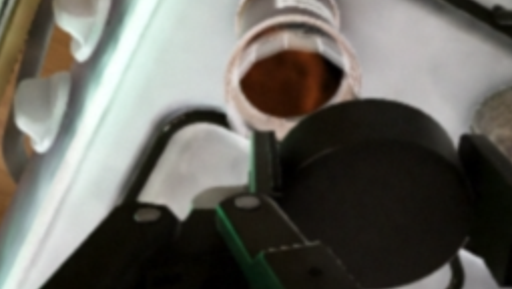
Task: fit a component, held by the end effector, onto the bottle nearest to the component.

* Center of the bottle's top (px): (294, 110)
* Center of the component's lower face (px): (362, 176)
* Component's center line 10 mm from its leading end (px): (367, 201)
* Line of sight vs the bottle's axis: 23°
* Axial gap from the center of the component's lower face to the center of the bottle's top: 36.9 mm
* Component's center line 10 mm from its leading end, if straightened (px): (367, 195)
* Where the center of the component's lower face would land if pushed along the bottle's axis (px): (347, 122)
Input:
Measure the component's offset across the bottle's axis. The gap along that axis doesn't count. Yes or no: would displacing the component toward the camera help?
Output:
Yes
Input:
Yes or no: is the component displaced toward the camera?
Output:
No
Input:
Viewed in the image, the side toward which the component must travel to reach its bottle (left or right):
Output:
Left
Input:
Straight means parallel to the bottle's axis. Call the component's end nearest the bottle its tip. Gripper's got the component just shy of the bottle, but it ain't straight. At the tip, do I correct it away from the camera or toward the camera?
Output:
Away
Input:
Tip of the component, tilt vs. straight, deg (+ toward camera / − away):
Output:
10°
